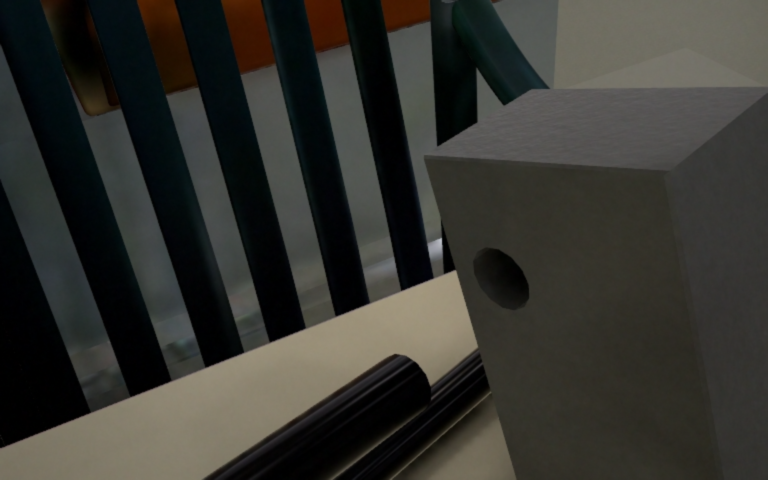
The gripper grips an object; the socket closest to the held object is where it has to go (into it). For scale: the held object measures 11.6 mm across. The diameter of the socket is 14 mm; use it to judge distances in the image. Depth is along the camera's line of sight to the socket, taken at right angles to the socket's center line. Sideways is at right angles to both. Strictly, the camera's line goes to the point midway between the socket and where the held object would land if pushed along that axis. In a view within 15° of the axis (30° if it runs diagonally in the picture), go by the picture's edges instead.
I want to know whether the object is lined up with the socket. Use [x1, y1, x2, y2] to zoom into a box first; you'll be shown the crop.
[240, 50, 670, 480]
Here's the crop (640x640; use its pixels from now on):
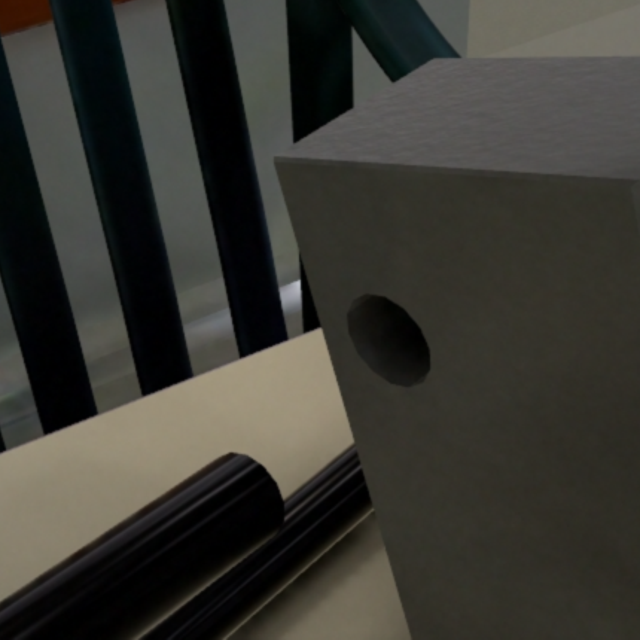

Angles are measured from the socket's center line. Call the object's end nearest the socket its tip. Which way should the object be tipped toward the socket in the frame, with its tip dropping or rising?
rising

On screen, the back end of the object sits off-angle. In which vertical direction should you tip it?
Down

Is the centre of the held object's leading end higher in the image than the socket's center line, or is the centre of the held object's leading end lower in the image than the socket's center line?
Lower

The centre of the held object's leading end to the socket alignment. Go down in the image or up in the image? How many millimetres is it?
4.2 mm up

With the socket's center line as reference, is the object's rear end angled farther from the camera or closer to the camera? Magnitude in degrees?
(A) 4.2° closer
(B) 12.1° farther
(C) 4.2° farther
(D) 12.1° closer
D

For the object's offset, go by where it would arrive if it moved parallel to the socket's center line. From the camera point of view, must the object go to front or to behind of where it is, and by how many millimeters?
To front, 4.9 mm

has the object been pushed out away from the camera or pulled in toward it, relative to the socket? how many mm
pushed out away from the camera, 4.9 mm
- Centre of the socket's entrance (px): (387, 341)
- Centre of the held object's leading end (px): (246, 495)
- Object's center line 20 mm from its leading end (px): (136, 574)
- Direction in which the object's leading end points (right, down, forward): [0.63, -0.33, 0.70]
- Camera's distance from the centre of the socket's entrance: 17.7 cm
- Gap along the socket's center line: 27.9 mm
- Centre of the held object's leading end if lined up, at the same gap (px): (240, 455)
